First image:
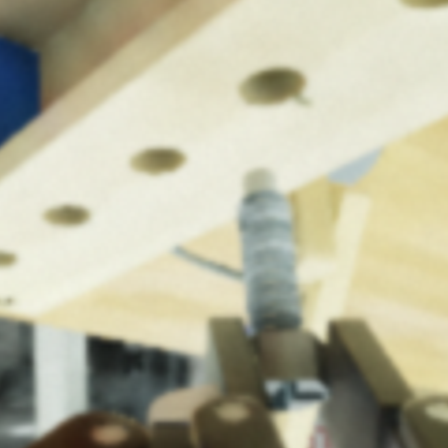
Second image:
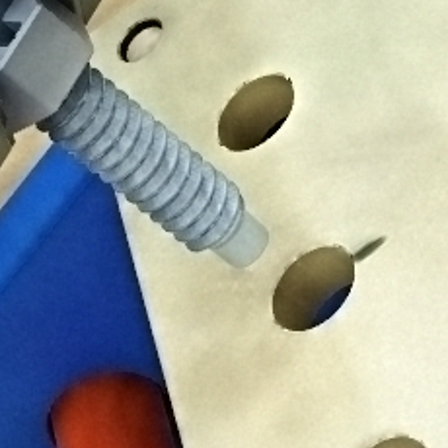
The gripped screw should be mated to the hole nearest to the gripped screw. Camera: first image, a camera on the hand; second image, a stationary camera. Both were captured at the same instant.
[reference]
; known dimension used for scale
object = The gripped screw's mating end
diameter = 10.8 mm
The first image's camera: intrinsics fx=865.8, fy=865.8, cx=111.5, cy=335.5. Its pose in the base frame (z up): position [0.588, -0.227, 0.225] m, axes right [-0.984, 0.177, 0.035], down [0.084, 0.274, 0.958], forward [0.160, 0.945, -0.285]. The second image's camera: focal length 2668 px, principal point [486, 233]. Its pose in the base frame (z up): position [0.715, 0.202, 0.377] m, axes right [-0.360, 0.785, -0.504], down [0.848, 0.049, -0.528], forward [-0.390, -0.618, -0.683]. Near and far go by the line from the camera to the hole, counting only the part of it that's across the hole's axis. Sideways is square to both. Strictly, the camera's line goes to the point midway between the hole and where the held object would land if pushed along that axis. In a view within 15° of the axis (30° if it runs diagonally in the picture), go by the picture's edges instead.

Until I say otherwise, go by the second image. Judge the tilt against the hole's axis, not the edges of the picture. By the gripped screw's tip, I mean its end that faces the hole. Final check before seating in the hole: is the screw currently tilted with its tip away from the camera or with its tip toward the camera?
It is tilted with its tip 8° toward the camera.
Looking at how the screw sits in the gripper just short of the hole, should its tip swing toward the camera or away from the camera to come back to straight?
Its tip should swing 8° away from the camera.
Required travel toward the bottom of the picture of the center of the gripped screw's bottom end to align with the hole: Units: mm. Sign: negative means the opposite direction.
-1.9
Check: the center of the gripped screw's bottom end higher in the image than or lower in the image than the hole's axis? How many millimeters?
Lower, 1.9 mm
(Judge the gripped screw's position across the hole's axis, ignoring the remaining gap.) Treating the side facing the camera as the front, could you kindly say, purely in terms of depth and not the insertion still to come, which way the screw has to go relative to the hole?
Toward the back
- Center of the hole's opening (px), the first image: [272, 87]
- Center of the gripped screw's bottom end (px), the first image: [259, 176]
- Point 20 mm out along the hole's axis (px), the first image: [280, 170]
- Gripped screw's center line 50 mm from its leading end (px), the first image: [283, 391]
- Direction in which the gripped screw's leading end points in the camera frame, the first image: [-0.02, -0.91, 0.42]
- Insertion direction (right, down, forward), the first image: [-0.04, -0.96, 0.28]
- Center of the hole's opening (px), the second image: [312, 287]
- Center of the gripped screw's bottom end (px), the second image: [251, 248]
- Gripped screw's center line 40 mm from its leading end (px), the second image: [47, 82]
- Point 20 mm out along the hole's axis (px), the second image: [233, 213]
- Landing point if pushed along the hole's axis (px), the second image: [324, 316]
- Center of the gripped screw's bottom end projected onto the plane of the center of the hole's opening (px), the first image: [252, 101]
